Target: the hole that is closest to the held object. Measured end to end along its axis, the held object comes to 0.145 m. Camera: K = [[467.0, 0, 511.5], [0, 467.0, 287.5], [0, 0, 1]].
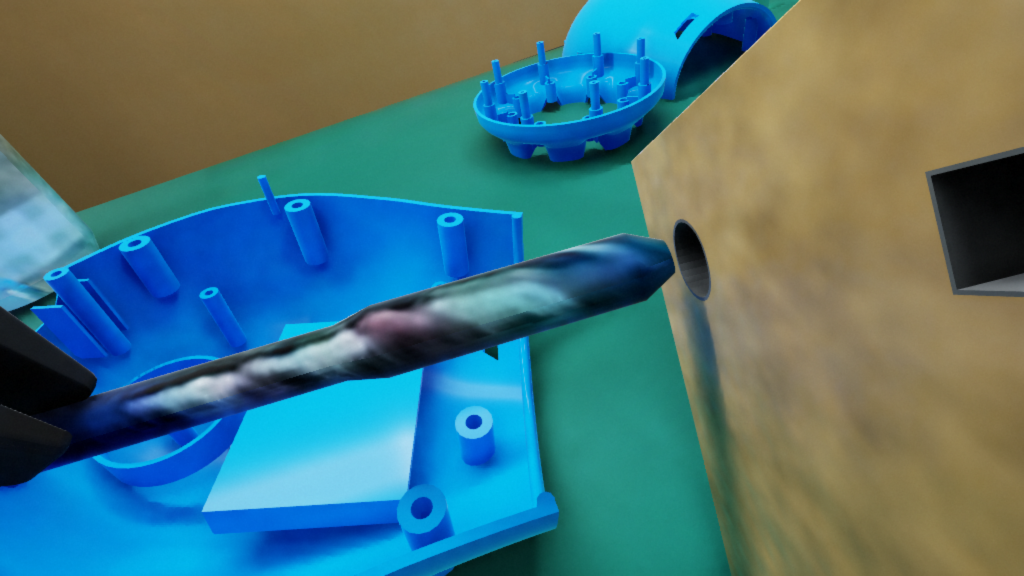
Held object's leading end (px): (668, 256)
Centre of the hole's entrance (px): (690, 259)
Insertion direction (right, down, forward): [0.97, -0.24, 0.00]
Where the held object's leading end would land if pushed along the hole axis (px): (687, 251)
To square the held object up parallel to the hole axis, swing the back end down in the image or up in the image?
Up
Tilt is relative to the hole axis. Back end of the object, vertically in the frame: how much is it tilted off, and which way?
2°, down
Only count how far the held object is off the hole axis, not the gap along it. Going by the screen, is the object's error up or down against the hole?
The error is up on the screen.
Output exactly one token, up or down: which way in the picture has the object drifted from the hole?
up
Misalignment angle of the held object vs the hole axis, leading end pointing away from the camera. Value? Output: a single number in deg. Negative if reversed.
-3
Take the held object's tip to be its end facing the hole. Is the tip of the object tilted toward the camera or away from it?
toward
